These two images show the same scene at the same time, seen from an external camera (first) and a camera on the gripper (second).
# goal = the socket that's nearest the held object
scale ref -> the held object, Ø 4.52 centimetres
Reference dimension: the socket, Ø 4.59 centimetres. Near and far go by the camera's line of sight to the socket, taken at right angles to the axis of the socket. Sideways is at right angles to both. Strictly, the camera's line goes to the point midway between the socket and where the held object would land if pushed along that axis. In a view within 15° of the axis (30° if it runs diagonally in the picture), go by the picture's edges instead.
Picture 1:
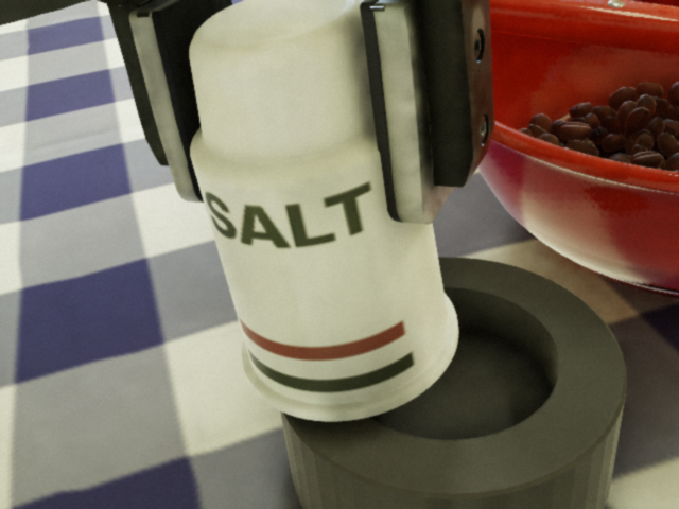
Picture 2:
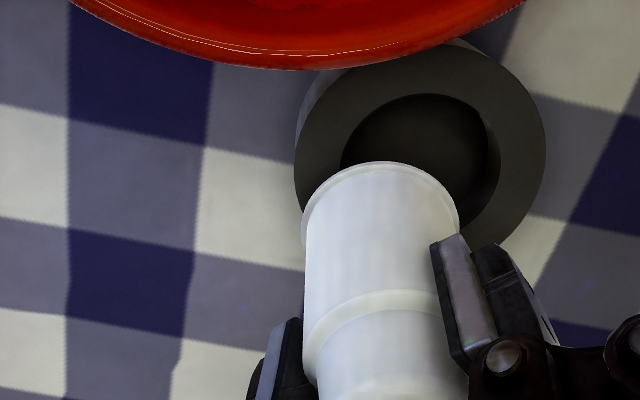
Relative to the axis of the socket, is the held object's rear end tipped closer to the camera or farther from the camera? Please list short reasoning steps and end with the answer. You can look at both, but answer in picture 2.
Leading end at (378, 229)
50 mm back along its center line: (395, 358)
If it were straight, that would be at (406, 343)
The difference has a component of 12.1 px farther from the camera
At about 3.73 px/mm, that's 12.1 / 3.73 = 3.2 mm
Its rear end leans asin(3.2 / 50) = 4° that way, so its leading end points closer to the camera
Final answer: farther

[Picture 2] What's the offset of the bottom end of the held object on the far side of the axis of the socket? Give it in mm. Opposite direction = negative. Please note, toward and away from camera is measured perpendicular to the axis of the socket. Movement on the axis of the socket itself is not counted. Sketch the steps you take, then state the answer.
Picture 2: leading end at (378, 229), socket at (419, 172)
Picture 1: leading end at (350, 343), socket at (445, 355)
Let g be the gap along the axis, d the offset away from picture 2's camera, and s the offset to the right in picture 2
s ≈ -16.2 mm
In picture 2 it looks 9.8 mm out along the axis: 0.43 g + 0.9 d + 0.11 s = 9.8
In picture 1 it looks 2.5 mm out along the axis: 0.74 g - 0.56 d - 0.37 s = 2.5
Solving: g = 3.7 mm, d = 11.1 mm
Final answer: +11.1

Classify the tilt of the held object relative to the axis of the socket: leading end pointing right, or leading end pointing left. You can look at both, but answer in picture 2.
right

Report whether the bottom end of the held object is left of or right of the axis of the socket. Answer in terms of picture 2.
left

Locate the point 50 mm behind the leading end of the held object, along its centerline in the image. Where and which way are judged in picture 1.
(301, 130)

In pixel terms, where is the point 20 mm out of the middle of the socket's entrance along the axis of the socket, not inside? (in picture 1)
(444, 279)

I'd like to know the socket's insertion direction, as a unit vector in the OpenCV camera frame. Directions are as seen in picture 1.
[0.09, 0.81, 0.57]

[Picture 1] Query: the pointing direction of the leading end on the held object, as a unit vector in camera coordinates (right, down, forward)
[0.18, 0.80, 0.57]

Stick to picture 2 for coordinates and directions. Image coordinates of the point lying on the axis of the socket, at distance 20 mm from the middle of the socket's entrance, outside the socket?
(434, 203)

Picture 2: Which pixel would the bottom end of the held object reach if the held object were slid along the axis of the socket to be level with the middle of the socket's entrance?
(377, 223)

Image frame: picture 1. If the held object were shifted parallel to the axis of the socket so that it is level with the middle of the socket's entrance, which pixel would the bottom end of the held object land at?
(351, 356)

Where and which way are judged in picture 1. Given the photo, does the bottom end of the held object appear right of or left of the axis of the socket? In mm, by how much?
left, 19.6 mm
